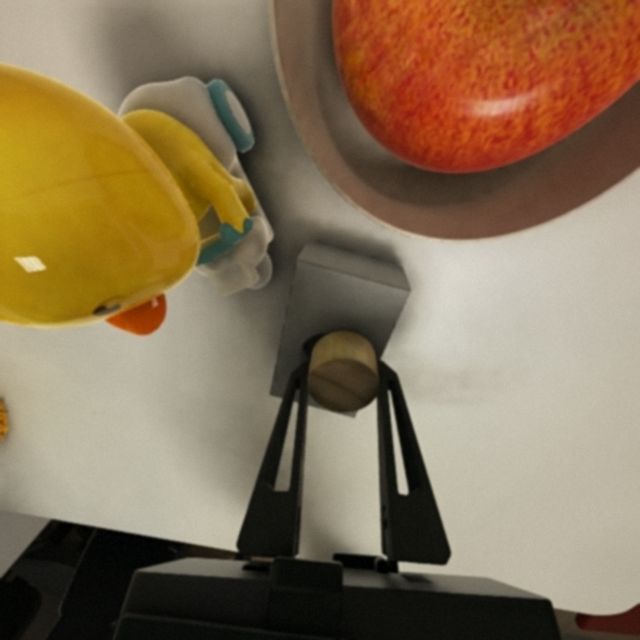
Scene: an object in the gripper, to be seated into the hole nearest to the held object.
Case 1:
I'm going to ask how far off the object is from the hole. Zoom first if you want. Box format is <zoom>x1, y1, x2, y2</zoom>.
<zoom>250, 270, 420, 440</zoom>
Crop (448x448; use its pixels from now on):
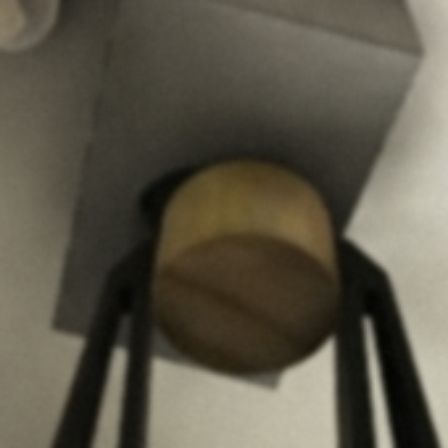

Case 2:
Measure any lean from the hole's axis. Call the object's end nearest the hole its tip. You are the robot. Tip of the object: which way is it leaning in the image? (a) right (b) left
b

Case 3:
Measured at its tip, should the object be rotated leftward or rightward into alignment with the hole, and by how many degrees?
Rightward, 3°

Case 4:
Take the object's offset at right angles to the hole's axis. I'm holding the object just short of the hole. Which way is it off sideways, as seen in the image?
Right.

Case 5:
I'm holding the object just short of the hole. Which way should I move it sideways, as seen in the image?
Left.

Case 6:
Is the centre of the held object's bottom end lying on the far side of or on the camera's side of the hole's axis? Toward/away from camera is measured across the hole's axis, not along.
Camera's side

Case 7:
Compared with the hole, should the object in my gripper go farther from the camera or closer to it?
It should go farther from the camera.
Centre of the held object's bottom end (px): [245, 230]
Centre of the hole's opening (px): [211, 238]
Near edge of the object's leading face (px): [255, 161]
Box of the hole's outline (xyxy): [128, 165, 298, 303]
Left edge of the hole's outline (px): [127, 226]
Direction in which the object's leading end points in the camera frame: [0.07, -0.50, 0.87]
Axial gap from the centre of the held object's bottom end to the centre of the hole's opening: 4.9 mm
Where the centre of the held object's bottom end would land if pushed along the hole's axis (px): [247, 215]
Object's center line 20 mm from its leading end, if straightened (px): [238, 302]
